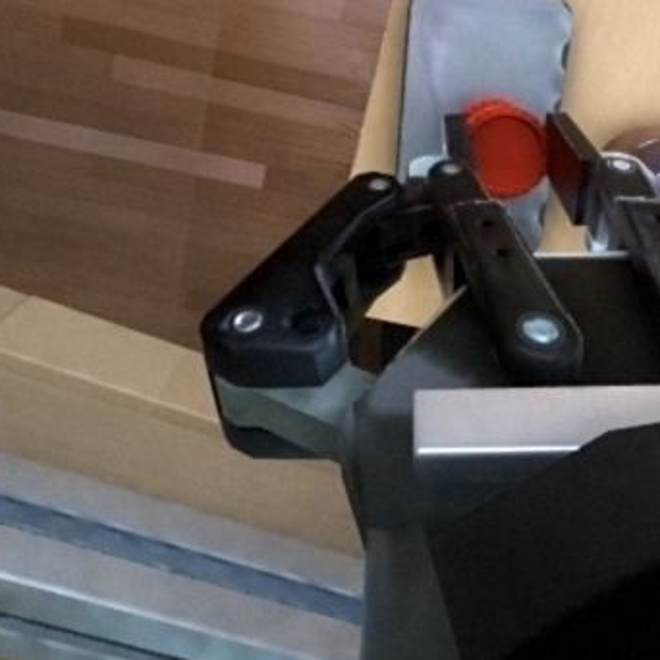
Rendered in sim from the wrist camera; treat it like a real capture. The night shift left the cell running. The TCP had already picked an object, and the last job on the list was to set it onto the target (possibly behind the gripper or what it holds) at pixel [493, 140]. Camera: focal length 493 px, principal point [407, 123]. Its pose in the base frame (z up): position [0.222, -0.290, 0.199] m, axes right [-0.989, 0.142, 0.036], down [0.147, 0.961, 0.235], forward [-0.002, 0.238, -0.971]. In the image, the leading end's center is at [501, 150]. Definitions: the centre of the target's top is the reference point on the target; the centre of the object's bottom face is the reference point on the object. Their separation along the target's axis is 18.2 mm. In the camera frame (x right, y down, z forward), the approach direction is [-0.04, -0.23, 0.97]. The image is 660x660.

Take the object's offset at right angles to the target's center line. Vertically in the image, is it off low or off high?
High
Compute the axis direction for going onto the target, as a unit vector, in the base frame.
[0.00, 0.00, -1.00]
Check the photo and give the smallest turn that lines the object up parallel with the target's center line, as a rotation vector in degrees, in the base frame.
[-9, -2, 0]
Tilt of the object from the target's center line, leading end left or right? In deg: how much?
Right, 3°
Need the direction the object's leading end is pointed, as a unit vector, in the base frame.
[-0.03, 0.15, -0.99]
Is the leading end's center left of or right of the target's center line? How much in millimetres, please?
Left, 1.0 mm
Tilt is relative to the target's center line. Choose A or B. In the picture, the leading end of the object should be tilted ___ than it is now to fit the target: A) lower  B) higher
B
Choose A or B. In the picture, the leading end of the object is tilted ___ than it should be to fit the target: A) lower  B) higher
A
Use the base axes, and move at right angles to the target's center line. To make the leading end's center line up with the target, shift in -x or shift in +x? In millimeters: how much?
-x, 0.7 mm
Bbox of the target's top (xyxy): [452, 100, 534, 179]
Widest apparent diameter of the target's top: 83 px
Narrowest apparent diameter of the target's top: 77 px
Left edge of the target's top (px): [452, 141]
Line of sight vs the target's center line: 20°
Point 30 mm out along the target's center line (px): [512, 165]
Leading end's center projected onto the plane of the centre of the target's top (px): [491, 137]
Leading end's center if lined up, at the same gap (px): [504, 154]
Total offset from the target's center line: 1.7 mm
